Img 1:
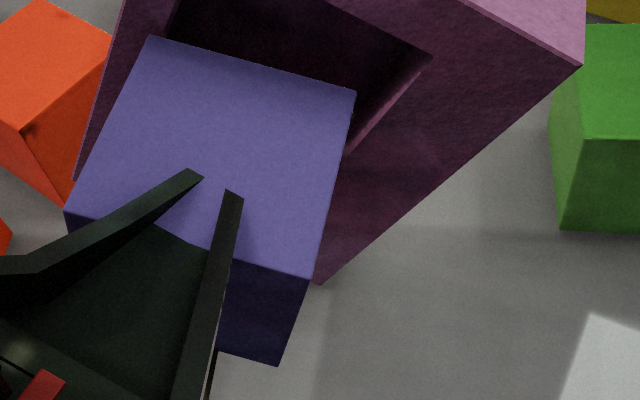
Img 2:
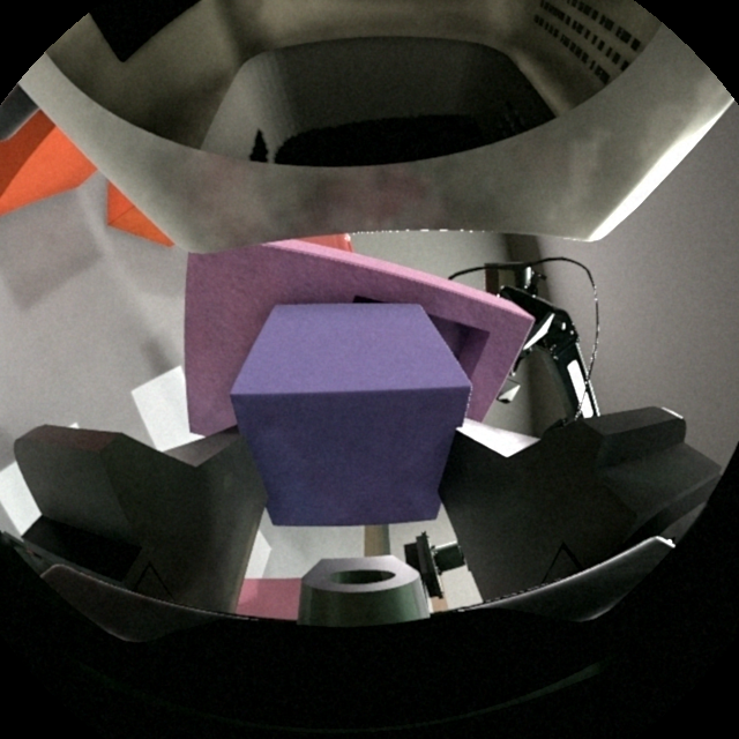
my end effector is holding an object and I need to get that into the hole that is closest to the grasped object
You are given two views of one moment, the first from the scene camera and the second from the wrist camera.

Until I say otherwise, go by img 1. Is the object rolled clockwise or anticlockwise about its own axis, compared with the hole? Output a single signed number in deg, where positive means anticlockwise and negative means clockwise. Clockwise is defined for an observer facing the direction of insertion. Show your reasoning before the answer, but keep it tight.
Across its leading end, its midline runs from (150, 99) to (338, 154)
Matched to the hole, that would run from (152, 84) to (331, 167)
So it's rolled about 14° anticlockwise
=> 14

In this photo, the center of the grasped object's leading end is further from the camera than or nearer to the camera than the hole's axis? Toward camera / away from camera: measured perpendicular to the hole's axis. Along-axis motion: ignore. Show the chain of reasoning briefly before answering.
Img 1: leading end at (244, 127), hole at (275, 74)
Img 2: leading end at (349, 368), hole at (405, 378)
Let g be the gap along the axis, d the offset away from img 1's camera, and s the offset to the right in img 1
s ≈ -3.1 mm
In img 1 it looks 18.2 mm out along the axis: 0.75 g + 0.66 d + 0.01 s = 18.2
In img 2 it looks -22.0 mm across the axis (right is positive): -0.89 d - 0.45 s = -22.0
Solving: g = 1.2 mm, d = 26.3 mm
=> further

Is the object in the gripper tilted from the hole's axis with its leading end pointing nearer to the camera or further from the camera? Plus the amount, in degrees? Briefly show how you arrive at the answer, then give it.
If it were straight, the object would be seen about 53° from end-on
It's seen about 53° from end-on
Its rear end leans 53 - 53 = 0°
=> 0°

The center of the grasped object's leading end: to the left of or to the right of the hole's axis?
left

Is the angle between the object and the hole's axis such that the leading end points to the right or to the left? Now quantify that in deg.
0°
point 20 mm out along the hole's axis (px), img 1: (256, 128)
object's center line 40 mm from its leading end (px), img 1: (205, 236)
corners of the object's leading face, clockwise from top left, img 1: (148, 28), (360, 91), (320, 205), (151, 156)
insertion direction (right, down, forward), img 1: [0.22, -0.80, 0.55]
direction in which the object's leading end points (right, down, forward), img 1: [0.22, -0.80, 0.56]
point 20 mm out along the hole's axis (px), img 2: (414, 403)
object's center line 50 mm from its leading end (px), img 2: (353, 450)
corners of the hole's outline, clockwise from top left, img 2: (354, 294), (493, 332), (441, 439), (322, 419)
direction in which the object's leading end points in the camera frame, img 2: [-0.07, -0.50, 0.86]
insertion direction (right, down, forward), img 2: [-0.07, -0.50, 0.87]
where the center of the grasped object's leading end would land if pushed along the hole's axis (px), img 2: (349, 367)
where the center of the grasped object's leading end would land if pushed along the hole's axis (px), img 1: (245, 124)
